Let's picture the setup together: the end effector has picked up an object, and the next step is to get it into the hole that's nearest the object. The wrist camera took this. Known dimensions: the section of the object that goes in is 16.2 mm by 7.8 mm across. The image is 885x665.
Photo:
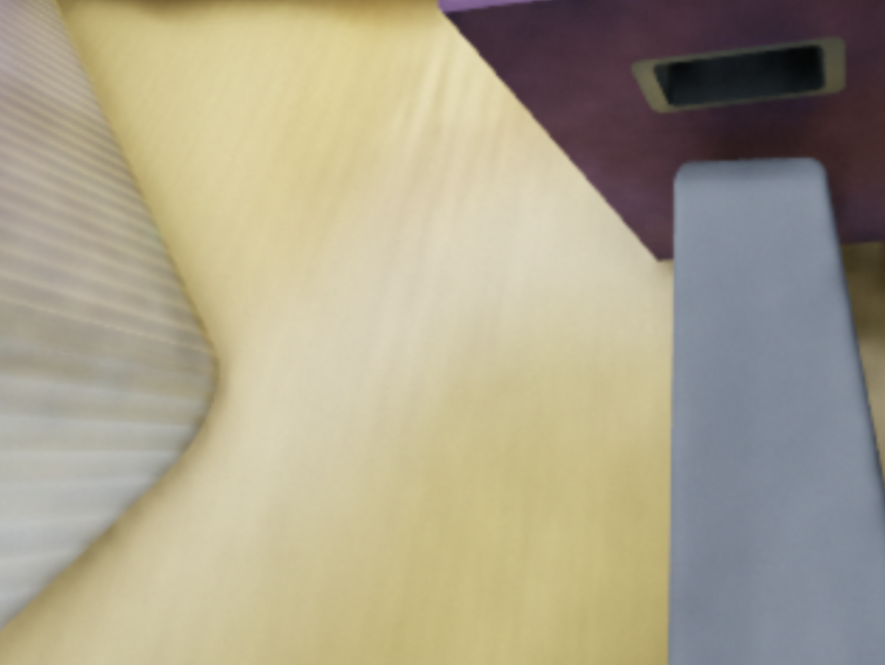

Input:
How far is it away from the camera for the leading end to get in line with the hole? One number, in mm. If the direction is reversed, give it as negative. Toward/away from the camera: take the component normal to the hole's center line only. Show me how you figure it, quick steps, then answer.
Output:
Leading end at (748, 172), hole at (741, 77)
Gap along the axis ≈ 5.6 mm
Pushed straight in, it lands at (745, 127)
Its miss has a component of 49.2 px away from the camera
Scale that way ≈ 4.4 px/mm
Offset = 49.2 / 4.4 = 11.2 mm
Answer: -11.2

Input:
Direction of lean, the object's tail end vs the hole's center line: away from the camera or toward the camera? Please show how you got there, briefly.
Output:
If it were straight, the object would be seen about 67° from end-on
It's seen about 58° from end-on
Its tail end leans 67 - 58 = 9° toward the camera, so its leading end points away from the camera
Answer: Toward

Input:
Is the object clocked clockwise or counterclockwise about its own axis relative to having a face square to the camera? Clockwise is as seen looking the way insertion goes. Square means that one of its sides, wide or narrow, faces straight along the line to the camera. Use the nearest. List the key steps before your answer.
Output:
Across its leading end, its midline runs from (680, 179) to (817, 165)
Square to the camera, that would run from (680, 177) to (817, 167)
So it's rolled about 3° counterclockwise
Answer: Counterclockwise
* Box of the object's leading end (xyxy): [674, 145, 818, 197]
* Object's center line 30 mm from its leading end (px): (775, 514)
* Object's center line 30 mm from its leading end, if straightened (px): (774, 517)
